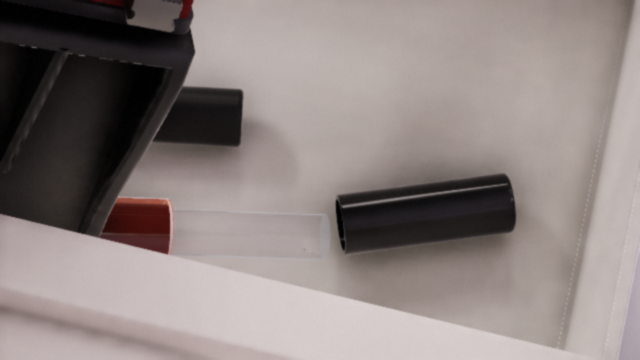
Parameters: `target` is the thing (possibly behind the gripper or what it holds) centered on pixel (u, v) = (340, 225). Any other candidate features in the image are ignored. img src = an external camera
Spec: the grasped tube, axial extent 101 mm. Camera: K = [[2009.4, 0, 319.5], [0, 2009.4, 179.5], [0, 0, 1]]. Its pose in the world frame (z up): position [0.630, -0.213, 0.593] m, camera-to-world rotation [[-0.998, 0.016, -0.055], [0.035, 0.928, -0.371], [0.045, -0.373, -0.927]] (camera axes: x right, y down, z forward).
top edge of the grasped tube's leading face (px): [325, 214]

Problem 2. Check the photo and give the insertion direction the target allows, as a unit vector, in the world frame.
[-0.99, -0.12, 0.00]

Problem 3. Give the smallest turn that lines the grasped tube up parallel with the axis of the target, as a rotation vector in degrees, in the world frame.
[-1, 12, 6]

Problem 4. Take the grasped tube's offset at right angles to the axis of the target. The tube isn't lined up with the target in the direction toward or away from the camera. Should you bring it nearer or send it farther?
Nearer

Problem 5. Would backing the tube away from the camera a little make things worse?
Yes
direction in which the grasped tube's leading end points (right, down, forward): [0.97, 0.04, 0.25]
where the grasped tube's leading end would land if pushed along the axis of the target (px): [340, 235]

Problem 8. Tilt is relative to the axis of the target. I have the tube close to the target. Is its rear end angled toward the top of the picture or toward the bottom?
Top

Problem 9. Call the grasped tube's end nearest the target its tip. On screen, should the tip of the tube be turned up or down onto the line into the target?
up

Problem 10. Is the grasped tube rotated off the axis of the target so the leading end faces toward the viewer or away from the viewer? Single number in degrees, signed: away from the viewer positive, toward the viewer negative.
9

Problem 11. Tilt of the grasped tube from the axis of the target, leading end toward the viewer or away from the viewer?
away
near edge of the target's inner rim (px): [343, 224]
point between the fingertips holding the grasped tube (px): [3, 244]
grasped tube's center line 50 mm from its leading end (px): [104, 230]
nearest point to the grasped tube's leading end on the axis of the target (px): [324, 227]
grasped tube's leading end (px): [324, 237]
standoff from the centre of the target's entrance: 3.6 mm
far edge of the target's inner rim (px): [337, 225]
